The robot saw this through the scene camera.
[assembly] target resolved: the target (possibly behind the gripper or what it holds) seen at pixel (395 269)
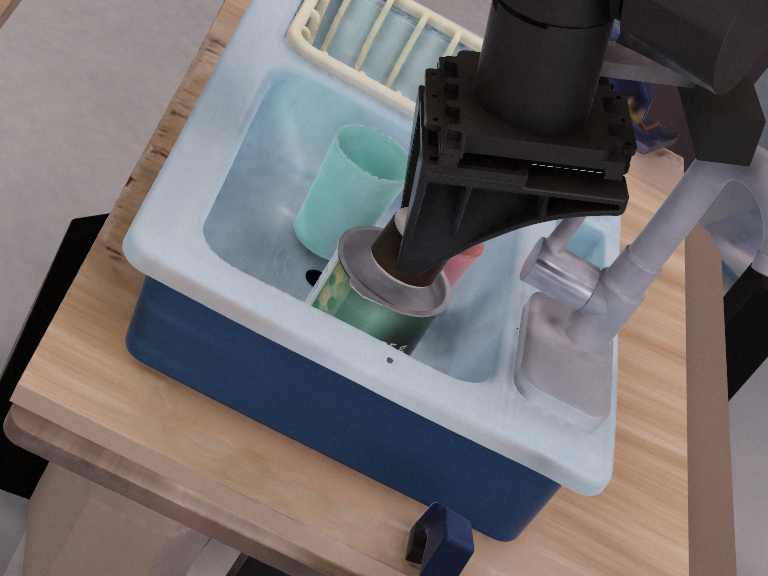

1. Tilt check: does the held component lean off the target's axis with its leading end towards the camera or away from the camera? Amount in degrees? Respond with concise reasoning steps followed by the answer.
Leading end at (398, 269)
10 mm back along its center line: (408, 256)
If it were straight, that would be at (407, 256)
The difference has a component of 0.2 px away from the camera
At about 1.03 px/mm, that's 0.2 / 1.03 = 0.2 mm
Its top leans asin(0.2 / 10) = 1° that way, so its leading end points towards the camera
=> 1 deg towards
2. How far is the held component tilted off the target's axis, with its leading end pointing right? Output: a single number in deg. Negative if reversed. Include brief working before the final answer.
Leading end at (398, 269)
10 mm back along its center line: (408, 256)
If it were straight, that would be at (407, 256)
The difference has a component of 1.1 px right
At about 1.93 px/mm, that's 1.1 / 1.93 = 0.6 mm
Its top leans asin(0.6 / 10) = 3° that way, so its leading end points left
=> -3
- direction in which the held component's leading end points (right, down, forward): [-0.50, 0.68, 0.54]
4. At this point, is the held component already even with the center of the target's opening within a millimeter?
yes
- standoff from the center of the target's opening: 0.9 mm
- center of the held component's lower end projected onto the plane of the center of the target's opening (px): (397, 270)
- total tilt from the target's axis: 4 deg
